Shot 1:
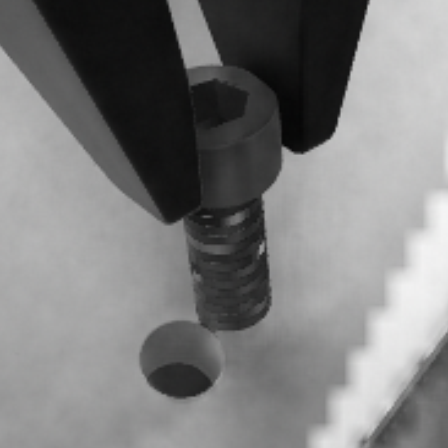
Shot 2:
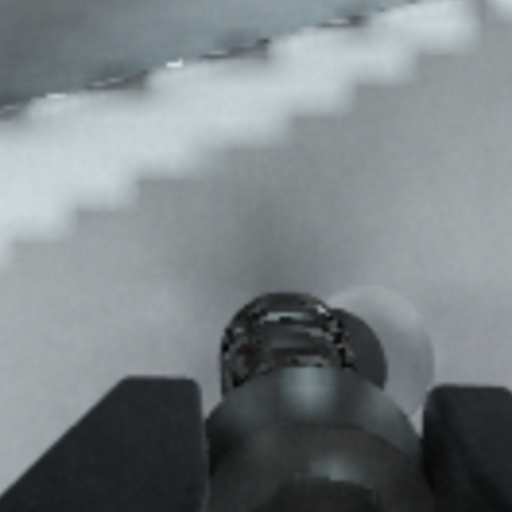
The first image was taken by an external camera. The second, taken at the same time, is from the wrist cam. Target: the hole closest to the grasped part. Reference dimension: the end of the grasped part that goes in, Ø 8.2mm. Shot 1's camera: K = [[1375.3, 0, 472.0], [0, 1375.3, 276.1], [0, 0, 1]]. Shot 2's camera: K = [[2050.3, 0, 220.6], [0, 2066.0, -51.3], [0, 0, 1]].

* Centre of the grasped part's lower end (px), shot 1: (234, 306)
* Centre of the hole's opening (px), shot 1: (182, 359)
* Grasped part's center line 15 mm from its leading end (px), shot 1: (222, 205)
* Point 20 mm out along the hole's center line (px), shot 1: (190, 291)
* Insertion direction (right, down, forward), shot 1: [-0.23, 0.39, 0.89]
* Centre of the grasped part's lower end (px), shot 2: (283, 352)
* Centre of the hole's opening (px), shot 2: (366, 358)
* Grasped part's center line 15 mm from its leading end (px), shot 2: (299, 442)
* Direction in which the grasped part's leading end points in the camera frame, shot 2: [-0.03, -0.14, 0.99]
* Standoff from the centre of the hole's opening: 6.3 mm
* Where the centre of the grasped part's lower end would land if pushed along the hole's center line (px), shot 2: (267, 358)
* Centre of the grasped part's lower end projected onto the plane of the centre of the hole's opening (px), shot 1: (230, 326)
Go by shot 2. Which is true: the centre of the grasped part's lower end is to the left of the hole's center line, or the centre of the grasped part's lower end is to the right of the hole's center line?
Left
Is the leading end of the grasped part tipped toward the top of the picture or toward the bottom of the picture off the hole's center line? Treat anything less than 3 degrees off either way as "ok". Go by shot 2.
Up
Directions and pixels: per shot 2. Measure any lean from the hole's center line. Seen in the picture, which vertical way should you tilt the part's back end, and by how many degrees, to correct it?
Up, 22°
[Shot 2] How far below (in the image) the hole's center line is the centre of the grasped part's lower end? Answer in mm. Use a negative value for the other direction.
0.1
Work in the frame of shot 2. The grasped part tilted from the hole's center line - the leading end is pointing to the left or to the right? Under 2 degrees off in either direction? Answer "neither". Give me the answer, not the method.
Right
